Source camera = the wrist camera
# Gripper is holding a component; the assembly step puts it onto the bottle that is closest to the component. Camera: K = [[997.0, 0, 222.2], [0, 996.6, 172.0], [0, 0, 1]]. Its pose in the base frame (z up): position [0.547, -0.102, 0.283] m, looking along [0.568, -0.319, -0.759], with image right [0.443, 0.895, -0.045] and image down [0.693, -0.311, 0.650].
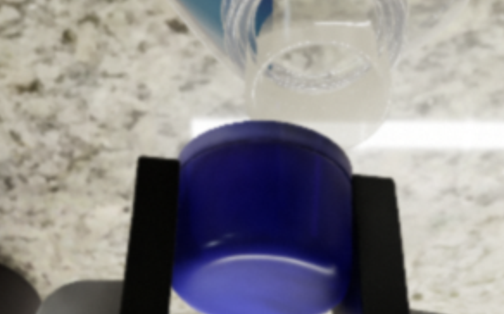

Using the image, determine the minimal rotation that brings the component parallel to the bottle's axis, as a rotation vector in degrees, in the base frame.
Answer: [-7, -13, 0]
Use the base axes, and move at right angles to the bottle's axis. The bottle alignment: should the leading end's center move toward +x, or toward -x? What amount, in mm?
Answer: 7 mm -x
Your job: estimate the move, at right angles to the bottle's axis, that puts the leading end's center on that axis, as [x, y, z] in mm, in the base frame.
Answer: [-6.5, 13.3, 0.0]
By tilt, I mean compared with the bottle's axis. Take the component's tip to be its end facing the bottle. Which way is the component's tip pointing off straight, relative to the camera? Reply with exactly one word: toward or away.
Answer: toward
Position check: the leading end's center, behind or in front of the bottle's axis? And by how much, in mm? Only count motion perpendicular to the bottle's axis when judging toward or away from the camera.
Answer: 11 mm behind
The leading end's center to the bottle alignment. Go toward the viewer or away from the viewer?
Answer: toward
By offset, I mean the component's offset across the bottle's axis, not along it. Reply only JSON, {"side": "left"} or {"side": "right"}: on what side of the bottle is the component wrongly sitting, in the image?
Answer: {"side": "left"}
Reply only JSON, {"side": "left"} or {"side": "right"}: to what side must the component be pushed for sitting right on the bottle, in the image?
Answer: {"side": "right"}
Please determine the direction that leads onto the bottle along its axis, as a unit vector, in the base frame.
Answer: [0.00, 0.00, -1.00]
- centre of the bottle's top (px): (318, 98)
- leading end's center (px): (263, 173)
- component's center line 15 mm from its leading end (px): (260, 247)
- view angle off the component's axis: 55°
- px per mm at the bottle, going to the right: 5.9
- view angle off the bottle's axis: 36°
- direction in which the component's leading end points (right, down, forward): [0.05, -0.82, 0.57]
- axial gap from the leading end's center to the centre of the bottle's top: 6 mm
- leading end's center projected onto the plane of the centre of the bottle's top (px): (263, 150)
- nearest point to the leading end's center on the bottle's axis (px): (319, 121)
